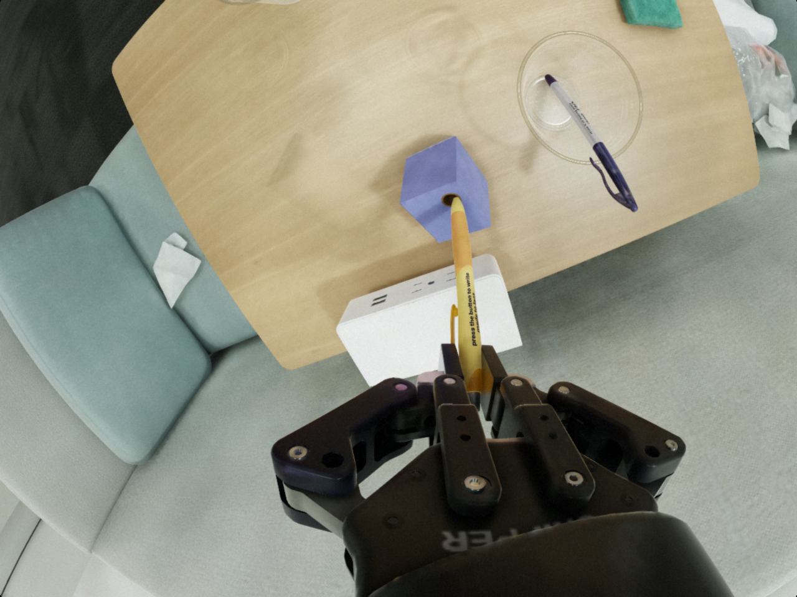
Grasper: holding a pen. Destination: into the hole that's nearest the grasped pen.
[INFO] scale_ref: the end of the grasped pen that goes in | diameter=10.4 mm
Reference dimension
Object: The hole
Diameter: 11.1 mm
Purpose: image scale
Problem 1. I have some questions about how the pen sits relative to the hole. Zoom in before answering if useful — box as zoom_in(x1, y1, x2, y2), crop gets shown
zoom_in(410, 160, 510, 260)
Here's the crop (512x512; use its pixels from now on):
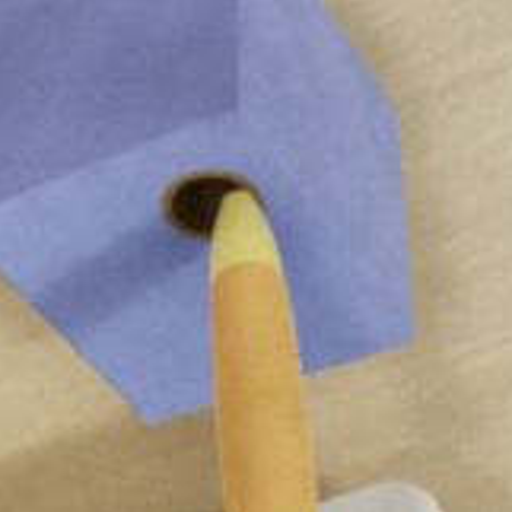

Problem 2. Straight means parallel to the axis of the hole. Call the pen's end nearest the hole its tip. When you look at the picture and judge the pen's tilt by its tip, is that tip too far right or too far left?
The tip is too far left.

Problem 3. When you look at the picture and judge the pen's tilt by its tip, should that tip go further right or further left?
The tip should go further right.
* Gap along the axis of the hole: 1.5 mm

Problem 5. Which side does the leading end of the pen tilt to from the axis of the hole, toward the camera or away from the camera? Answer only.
Away
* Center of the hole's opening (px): [212, 206]
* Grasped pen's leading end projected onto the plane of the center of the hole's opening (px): [237, 191]
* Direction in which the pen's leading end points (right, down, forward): [0.03, -0.86, 0.51]

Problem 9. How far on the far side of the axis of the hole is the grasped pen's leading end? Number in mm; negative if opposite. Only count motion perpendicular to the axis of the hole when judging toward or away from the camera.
-2.9
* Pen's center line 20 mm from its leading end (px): [250, 309]
